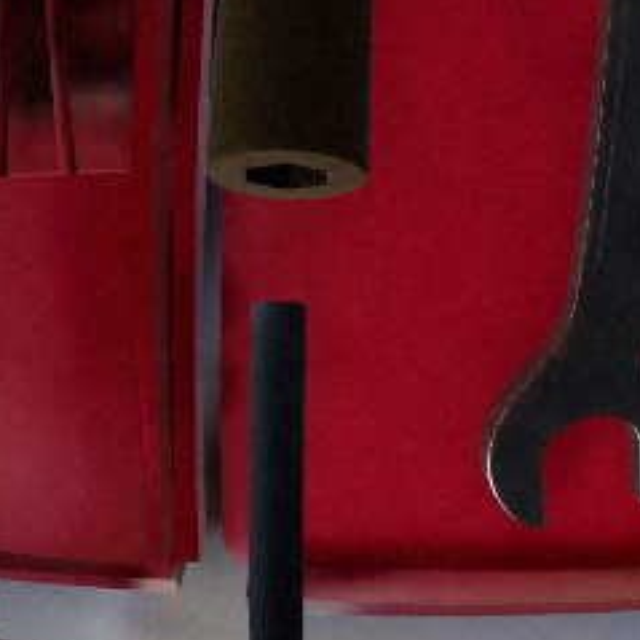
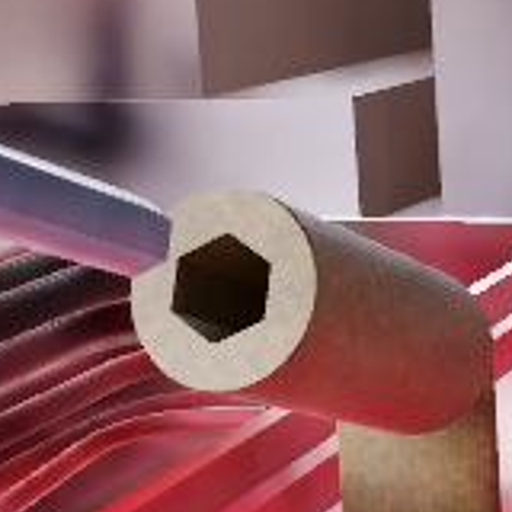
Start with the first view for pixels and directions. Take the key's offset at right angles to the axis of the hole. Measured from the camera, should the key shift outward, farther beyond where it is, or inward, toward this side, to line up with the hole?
Outward

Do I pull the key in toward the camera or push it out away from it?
Push it out away from the camera, 1.8 mm.

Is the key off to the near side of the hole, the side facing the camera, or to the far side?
near
